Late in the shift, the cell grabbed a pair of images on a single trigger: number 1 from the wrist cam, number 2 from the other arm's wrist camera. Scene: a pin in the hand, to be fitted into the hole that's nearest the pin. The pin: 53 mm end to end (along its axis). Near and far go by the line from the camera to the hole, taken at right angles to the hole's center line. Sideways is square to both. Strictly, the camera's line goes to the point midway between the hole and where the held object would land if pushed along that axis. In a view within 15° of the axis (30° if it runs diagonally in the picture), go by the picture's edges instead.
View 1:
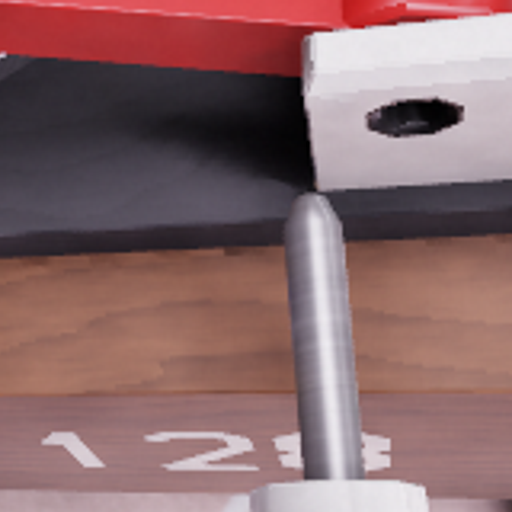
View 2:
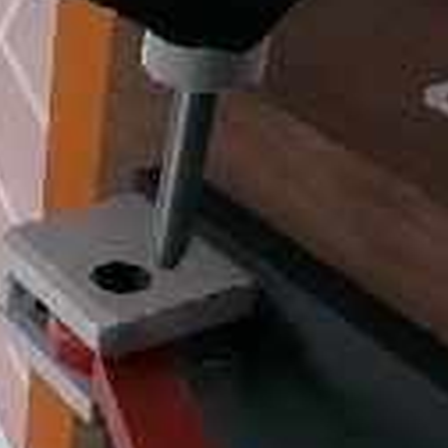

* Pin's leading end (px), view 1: [309, 196]
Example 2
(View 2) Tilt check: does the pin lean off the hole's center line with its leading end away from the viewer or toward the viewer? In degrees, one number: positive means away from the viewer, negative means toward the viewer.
-5
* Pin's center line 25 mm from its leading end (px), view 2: [198, 82]
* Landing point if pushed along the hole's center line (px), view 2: [159, 312]
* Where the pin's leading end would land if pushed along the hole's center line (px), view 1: [306, 124]
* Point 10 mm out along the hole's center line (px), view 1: [420, 221]
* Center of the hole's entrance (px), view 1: [413, 117]
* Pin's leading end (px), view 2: [165, 266]
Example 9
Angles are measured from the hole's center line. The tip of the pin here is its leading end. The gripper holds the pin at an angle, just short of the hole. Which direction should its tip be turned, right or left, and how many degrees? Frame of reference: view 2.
Right, 2 degrees
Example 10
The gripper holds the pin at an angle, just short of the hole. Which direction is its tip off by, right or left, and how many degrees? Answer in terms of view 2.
Left, 2 degrees
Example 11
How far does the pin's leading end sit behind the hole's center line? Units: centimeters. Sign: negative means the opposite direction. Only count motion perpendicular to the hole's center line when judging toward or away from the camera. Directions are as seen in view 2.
-0.71
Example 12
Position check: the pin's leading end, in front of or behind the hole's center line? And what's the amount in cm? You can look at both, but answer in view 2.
In front, 0.71 cm
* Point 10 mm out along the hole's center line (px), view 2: [128, 215]
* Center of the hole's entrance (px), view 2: [121, 278]
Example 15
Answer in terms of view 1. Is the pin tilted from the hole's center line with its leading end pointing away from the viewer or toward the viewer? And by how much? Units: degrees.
Toward, 5°
